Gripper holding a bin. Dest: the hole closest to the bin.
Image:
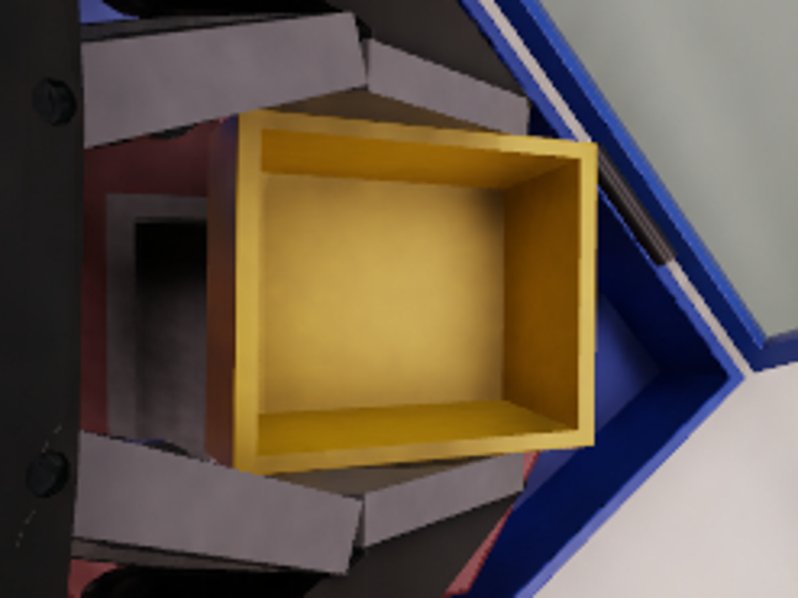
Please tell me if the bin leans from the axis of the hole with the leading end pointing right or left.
right
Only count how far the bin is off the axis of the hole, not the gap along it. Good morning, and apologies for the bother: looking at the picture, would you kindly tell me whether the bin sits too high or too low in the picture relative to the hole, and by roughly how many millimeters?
Too high, by 11.6 mm
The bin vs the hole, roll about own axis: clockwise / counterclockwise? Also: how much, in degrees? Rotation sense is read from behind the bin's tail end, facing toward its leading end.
clockwise, 1°
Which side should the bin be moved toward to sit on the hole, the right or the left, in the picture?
left
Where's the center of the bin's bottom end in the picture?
[382, 293]
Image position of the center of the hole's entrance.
[310, 361]
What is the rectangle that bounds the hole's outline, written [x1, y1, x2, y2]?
[134, 216, 457, 525]
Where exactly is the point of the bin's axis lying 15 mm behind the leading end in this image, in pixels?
[408, 293]
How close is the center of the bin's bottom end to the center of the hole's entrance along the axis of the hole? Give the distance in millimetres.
Hard to tell from nearly end-on: about 18 to 40 mm. A side view would settle it.
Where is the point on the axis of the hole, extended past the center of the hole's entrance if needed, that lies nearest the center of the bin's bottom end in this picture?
[355, 368]
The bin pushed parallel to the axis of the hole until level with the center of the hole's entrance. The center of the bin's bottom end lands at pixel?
[336, 294]
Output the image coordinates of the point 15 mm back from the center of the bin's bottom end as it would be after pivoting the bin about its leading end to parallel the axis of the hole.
[415, 293]
